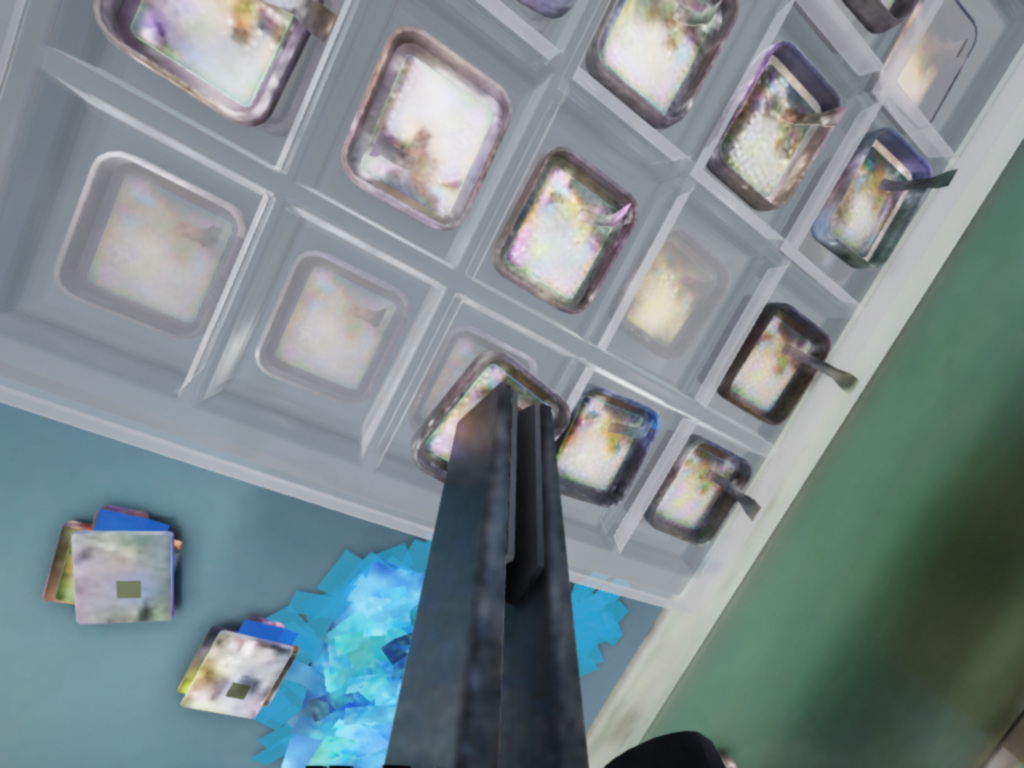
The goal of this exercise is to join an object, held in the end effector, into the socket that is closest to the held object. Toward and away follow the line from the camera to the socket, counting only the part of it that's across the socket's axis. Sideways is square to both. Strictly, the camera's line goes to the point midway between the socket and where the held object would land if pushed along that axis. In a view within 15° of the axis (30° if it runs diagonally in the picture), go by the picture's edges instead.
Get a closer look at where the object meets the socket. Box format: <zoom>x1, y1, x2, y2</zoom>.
<zoom>230, 190, 690, 650</zoom>
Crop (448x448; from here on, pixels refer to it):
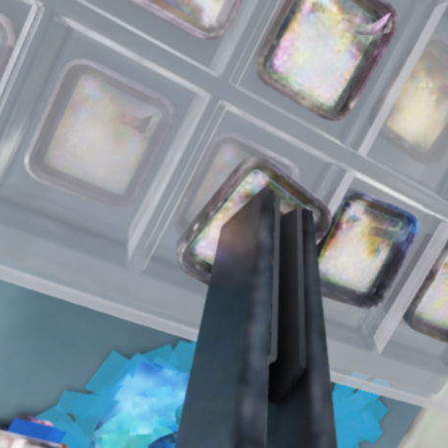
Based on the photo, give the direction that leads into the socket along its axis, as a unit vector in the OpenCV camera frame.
[-0.25, -0.25, 0.94]
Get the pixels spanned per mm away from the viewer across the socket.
2.6
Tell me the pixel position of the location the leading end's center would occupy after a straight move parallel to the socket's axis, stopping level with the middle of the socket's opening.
(250, 225)
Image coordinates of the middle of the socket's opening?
(247, 217)
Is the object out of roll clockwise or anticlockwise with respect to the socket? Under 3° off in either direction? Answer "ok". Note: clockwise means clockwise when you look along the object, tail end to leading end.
clockwise
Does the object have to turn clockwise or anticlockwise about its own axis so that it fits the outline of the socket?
anticlockwise
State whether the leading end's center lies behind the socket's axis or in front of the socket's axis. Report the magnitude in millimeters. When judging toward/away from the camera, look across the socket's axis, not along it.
behind, 3.0 mm
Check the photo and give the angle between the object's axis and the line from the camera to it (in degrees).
29°
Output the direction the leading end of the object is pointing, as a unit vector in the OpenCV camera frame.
[-0.30, -0.33, 0.90]
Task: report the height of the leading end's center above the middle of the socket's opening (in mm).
3.0 mm
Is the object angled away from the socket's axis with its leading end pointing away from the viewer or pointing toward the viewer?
toward
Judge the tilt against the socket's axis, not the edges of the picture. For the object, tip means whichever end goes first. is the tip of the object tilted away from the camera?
no
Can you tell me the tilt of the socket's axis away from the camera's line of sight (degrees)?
22°
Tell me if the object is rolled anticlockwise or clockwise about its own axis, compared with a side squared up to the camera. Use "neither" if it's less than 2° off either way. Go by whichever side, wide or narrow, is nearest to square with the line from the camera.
anticlockwise
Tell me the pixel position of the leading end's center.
(251, 227)
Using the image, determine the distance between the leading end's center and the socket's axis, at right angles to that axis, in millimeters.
3.1 mm
